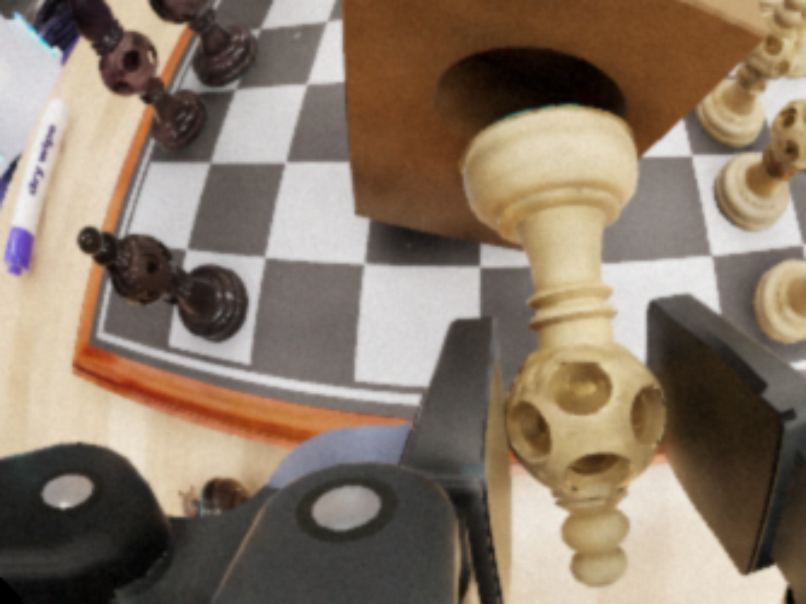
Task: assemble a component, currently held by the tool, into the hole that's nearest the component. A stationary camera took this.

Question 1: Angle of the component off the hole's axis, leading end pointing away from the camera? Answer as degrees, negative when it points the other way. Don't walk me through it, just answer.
2
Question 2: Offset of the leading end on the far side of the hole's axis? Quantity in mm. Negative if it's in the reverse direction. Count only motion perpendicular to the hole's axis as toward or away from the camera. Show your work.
Leading end at [547, 154], hole at [529, 113]
Gap along the axis ≈ 6.6 mm
Pushed straight in, it lands at [550, 121]
Its miss has a component of 6.4 px farther from the camera
Scale that way ≈ 3.25 px/mm
Offset = 6.4 / 3.25 = 2.0 mm
Final answer: 2.0
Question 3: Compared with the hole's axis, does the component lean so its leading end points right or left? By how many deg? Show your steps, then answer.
Leading end at [547, 154]
50 mm back along its center line: [594, 471]
If it were straight, that would be at [514, 472]
The difference has a component of 78.3 px right
At about 7.4 px/mm, that's 78.3 / 7.4 = 10.6 mm
Its back end leans asin(10.6 / 50) = 12° that way, so its leading end points left
Final answer: 12° left
